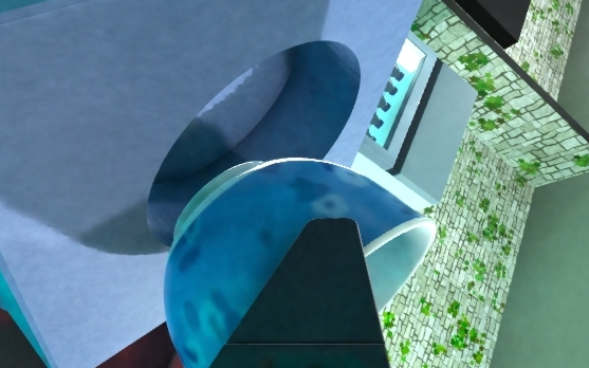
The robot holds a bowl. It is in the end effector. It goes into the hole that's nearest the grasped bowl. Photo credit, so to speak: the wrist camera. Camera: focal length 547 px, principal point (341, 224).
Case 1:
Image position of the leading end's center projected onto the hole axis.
(269, 160)
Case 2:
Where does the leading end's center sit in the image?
(227, 208)
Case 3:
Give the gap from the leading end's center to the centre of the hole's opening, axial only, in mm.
2.6 mm
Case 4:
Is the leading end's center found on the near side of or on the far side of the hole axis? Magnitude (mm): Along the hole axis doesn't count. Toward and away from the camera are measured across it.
Far side, 5.4 mm
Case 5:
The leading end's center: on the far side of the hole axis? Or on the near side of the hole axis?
Far side
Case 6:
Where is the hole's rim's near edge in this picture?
(219, 92)
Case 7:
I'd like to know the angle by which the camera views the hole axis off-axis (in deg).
65°
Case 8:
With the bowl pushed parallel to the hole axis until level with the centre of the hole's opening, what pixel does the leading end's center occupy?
(222, 202)
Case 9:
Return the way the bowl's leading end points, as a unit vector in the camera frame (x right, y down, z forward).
[-0.67, -0.68, 0.31]
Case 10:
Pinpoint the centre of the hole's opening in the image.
(263, 154)
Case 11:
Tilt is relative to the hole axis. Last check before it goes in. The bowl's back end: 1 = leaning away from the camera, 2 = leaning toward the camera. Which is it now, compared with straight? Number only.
2
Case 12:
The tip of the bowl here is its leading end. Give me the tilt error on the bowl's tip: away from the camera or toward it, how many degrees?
Away from the camera, 3°
